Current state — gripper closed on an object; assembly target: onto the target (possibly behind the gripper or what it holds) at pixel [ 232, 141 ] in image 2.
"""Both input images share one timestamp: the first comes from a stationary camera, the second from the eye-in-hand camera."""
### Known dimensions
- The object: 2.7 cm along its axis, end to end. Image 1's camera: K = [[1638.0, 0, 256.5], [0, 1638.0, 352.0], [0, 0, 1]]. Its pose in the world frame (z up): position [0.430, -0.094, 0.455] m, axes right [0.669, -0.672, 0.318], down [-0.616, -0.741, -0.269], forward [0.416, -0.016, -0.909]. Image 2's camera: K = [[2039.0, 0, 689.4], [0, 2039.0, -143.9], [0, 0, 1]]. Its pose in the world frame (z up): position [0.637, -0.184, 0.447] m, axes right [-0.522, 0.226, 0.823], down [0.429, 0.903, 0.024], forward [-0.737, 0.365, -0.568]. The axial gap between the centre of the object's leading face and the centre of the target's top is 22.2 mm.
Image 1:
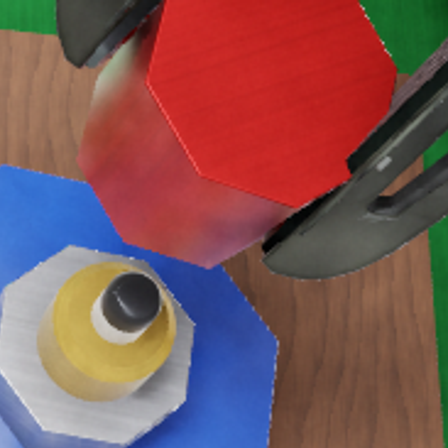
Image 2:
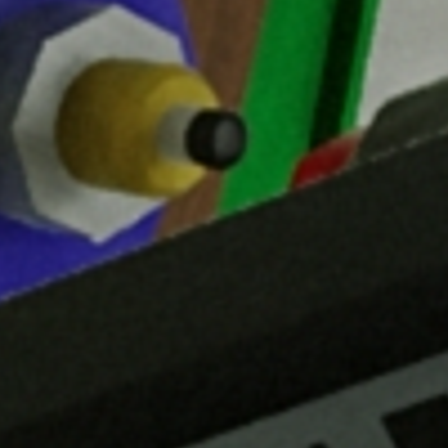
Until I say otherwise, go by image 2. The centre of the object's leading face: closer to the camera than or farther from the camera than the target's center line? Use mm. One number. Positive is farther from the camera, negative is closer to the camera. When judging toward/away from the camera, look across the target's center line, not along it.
-1.0

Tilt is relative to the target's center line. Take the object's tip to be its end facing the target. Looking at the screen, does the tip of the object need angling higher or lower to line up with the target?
Higher

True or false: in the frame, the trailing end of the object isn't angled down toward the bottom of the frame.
True

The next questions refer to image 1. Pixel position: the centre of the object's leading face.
x=190, y=154

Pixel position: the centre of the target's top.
x=136, y=295

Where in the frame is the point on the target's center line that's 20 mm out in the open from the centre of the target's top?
x=182, y=240

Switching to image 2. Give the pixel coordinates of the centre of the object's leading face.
x=353, y=248

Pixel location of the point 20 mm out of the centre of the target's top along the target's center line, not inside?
x=361, y=160

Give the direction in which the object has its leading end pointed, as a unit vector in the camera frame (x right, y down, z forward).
[-0.83, 0.08, 0.55]

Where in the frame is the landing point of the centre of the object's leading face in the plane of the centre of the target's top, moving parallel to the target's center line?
x=209, y=222

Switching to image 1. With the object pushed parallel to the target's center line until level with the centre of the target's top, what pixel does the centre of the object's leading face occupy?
x=138, y=223
